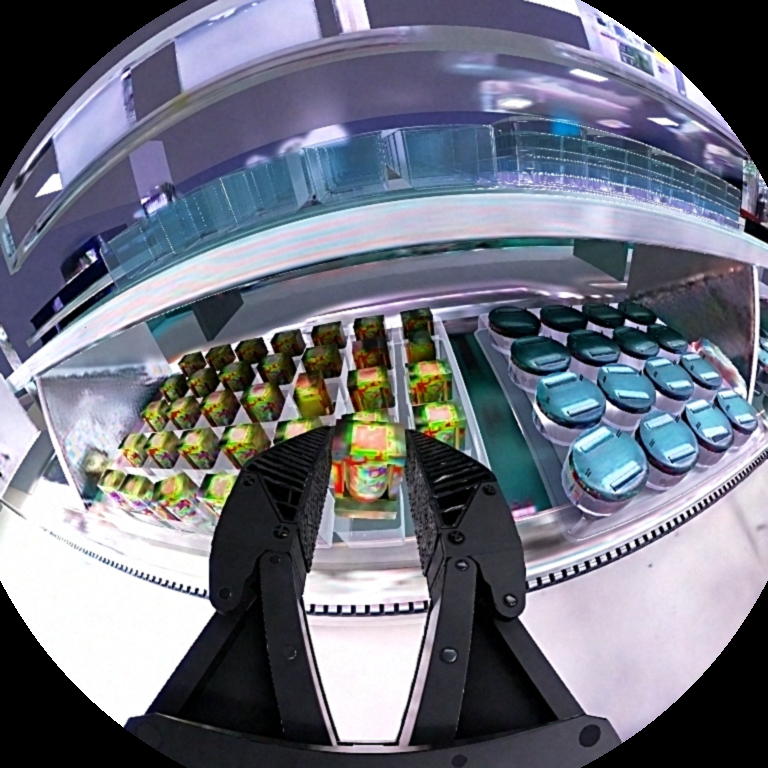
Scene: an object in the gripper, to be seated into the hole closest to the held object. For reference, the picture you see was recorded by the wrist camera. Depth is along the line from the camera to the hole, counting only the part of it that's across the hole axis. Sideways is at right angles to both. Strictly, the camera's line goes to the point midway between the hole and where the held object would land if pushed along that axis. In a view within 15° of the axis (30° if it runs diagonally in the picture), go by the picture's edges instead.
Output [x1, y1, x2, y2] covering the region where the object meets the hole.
[280, 370, 430, 520]
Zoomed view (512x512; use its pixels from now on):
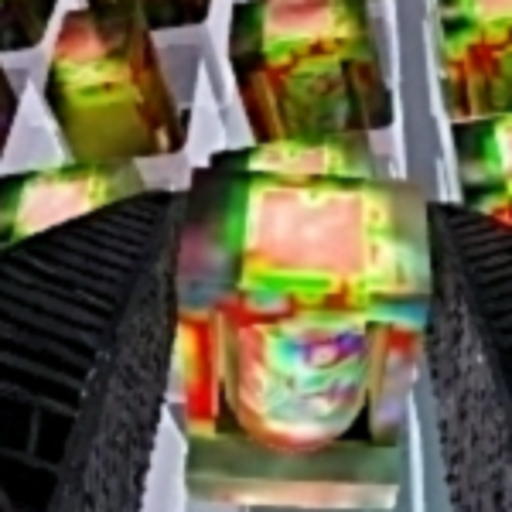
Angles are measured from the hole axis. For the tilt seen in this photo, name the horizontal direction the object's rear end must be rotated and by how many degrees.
Left, 13°
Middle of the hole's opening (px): [295, 444]
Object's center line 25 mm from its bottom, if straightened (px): [256, 345]
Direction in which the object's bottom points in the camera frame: [-0.08, 0.78, 0.62]
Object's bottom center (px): [291, 426]
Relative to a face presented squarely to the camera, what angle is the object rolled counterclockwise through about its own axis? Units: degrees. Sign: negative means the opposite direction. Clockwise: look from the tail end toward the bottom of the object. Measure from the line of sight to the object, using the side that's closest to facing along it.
1
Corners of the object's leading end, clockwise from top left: [222, 347], [367, 355], [369, 511], [208, 503]
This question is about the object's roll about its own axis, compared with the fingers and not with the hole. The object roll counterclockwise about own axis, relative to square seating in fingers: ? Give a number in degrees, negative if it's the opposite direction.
-1
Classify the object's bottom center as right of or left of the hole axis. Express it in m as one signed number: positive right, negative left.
0.0007
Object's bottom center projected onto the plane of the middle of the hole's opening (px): [298, 441]
